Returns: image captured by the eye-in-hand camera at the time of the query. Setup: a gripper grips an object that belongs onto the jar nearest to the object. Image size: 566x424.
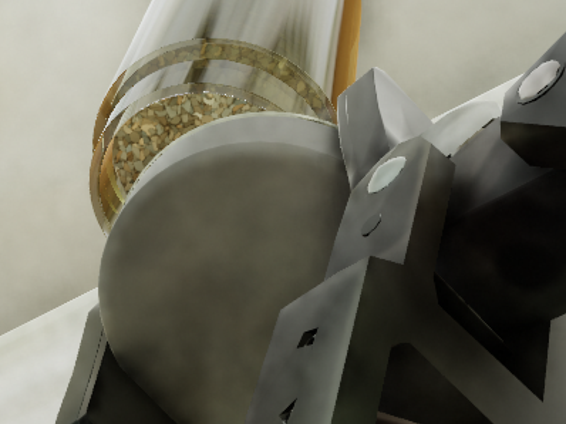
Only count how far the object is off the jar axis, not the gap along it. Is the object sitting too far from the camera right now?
No
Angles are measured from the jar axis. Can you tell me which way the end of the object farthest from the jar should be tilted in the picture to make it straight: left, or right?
Right
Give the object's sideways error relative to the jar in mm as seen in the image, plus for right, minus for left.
+12 mm
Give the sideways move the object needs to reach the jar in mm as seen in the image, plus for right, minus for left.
-12 mm
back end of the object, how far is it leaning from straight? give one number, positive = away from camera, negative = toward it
-9°
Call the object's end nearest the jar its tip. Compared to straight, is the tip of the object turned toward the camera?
No
